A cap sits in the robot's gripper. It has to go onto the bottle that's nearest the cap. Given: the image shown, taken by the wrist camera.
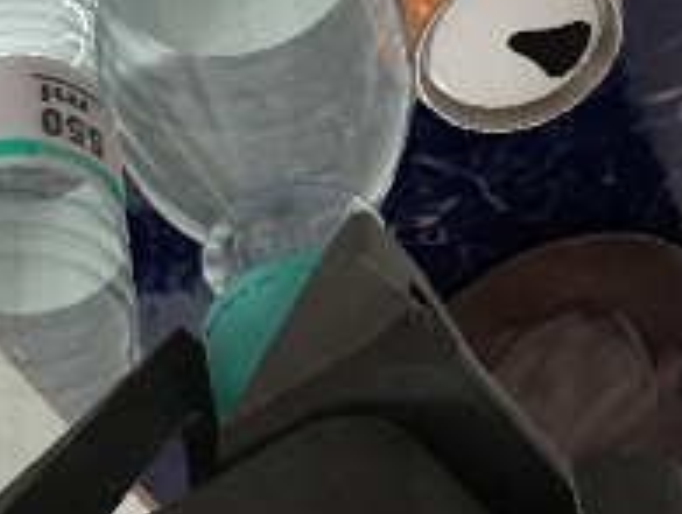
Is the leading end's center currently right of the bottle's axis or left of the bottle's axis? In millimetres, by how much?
0 mm
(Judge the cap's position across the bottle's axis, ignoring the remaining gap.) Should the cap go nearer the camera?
No
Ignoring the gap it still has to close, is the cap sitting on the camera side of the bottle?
Yes
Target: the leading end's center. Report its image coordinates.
(307, 321)
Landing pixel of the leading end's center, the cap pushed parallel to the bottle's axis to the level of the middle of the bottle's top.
(282, 204)
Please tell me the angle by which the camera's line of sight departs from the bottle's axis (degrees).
49.4°
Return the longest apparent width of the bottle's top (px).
186 px
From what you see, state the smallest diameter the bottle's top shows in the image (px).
120 px
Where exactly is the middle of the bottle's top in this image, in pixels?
(295, 256)
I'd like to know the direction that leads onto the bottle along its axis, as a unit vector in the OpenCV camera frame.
[-0.18, -0.72, 0.67]
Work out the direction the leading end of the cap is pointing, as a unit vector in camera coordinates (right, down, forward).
[-0.18, -0.71, 0.68]
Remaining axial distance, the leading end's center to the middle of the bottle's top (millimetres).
24 mm
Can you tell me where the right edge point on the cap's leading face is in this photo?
(410, 298)
